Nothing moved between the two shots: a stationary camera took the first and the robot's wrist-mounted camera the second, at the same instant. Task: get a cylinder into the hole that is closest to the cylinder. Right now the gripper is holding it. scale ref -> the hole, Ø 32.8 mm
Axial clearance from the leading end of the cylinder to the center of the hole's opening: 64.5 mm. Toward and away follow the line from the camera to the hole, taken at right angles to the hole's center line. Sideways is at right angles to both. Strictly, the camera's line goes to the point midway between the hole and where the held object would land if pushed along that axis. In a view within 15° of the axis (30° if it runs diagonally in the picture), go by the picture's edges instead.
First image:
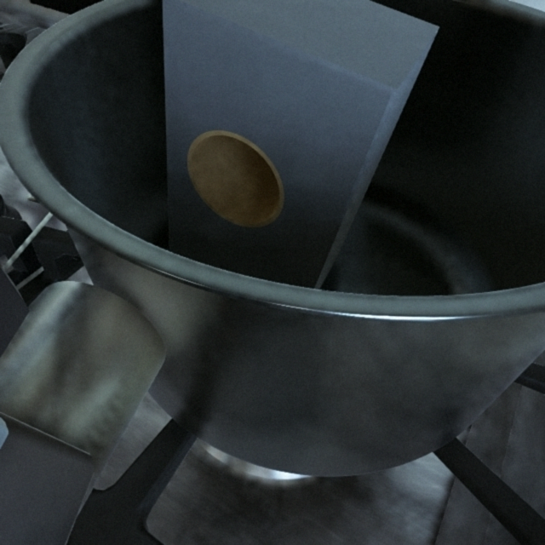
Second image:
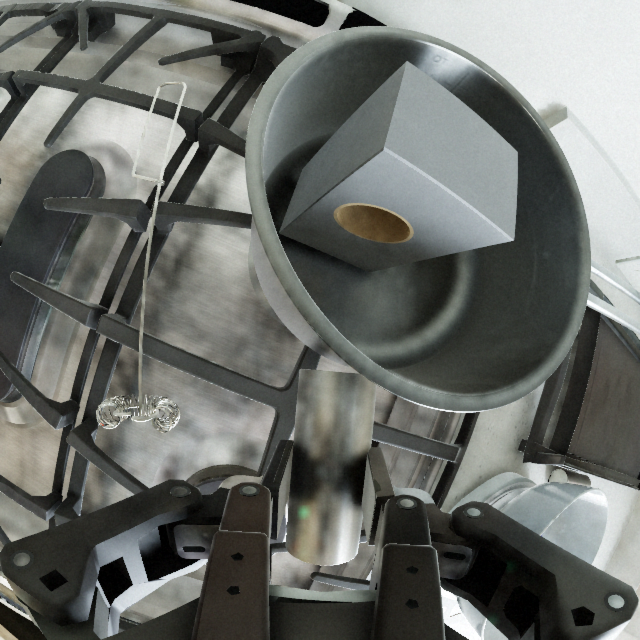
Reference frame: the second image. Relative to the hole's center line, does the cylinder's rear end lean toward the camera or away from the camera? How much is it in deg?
1.4° toward

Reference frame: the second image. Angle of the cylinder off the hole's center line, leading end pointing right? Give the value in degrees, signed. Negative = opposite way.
-11.6

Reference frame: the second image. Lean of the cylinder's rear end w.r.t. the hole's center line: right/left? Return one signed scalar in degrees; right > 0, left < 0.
11.6

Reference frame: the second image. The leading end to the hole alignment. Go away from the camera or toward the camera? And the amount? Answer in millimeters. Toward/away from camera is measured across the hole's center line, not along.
0.2 mm away

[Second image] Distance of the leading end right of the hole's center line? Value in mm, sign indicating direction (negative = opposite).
2.6
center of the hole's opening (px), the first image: (234, 182)
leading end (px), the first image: (103, 330)
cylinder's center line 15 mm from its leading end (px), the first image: (64, 384)
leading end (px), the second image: (338, 372)
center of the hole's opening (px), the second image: (373, 224)
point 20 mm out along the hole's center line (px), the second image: (361, 266)
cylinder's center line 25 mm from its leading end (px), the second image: (333, 433)
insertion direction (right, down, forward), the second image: [0.28, -0.95, 0.12]
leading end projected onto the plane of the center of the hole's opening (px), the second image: (379, 226)
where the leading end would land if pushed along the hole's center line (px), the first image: (240, 182)

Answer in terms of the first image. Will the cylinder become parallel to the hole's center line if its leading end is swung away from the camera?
no

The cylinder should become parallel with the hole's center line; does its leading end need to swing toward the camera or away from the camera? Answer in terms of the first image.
toward

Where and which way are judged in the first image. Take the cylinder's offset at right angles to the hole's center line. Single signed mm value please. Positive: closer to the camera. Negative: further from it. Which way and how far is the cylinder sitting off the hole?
2.2
